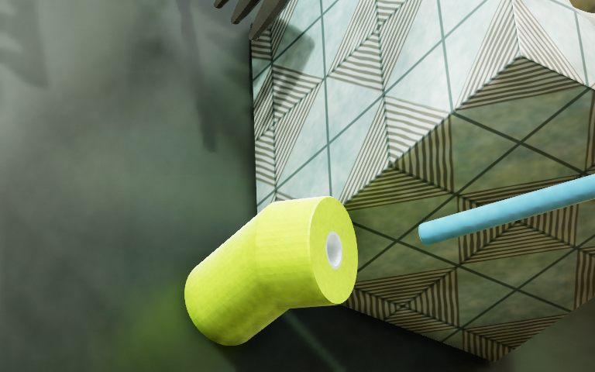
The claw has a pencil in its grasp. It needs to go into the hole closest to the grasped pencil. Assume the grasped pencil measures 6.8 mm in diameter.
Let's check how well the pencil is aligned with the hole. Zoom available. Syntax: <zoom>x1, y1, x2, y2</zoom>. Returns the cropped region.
<zoom>290, 100, 550, 360</zoom>
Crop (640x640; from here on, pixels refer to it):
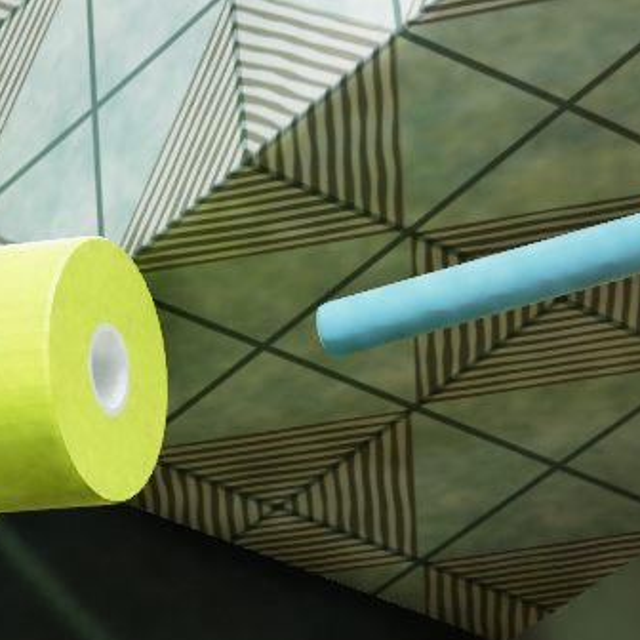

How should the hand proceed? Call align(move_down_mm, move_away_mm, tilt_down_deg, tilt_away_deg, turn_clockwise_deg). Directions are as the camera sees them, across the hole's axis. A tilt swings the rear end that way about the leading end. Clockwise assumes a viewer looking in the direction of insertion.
align(2.0, -2.1, 10, -6, 0)

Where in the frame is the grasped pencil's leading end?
[323, 332]

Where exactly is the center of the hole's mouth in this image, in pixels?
[109, 369]

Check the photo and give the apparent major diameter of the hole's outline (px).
78

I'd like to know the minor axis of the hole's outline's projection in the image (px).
34

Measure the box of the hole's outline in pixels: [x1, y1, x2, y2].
[91, 330, 126, 408]

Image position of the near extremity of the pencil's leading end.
[315, 333]

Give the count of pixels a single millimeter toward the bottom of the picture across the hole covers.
8.1

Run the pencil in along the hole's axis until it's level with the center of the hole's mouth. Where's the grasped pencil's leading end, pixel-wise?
[115, 352]
